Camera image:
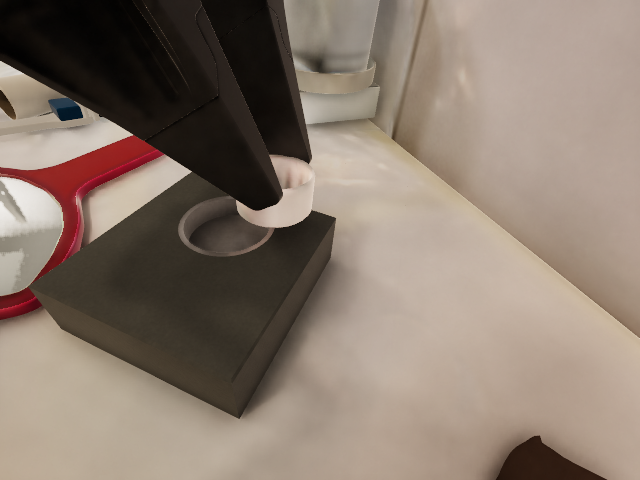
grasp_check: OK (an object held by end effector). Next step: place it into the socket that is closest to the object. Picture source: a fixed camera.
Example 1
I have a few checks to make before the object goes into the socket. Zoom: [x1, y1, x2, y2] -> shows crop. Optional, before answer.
[110, 70, 420, 380]
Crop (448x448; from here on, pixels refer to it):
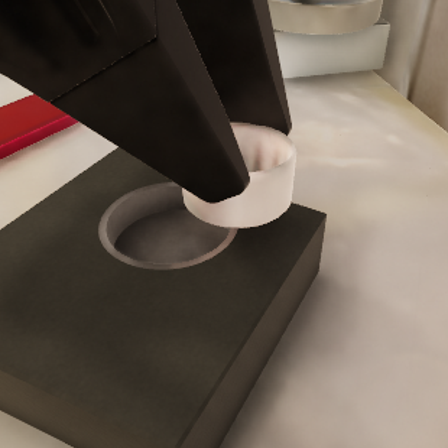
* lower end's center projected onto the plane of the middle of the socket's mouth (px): [238, 228]
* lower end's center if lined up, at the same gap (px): [166, 191]

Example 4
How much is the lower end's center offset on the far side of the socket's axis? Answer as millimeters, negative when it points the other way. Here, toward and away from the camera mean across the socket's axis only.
-5.0

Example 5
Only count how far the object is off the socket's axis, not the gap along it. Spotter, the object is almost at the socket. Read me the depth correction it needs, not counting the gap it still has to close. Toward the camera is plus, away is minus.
-5.0 mm
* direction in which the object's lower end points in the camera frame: [-0.06, 0.80, 0.60]
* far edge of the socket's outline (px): [170, 185]
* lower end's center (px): [238, 199]

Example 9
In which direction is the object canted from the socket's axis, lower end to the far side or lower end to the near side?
near side
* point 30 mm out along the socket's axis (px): [156, 120]
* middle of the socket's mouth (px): [170, 221]
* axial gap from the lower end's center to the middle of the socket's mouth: 10.0 mm
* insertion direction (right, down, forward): [-0.08, 0.74, 0.67]
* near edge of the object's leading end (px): [244, 229]
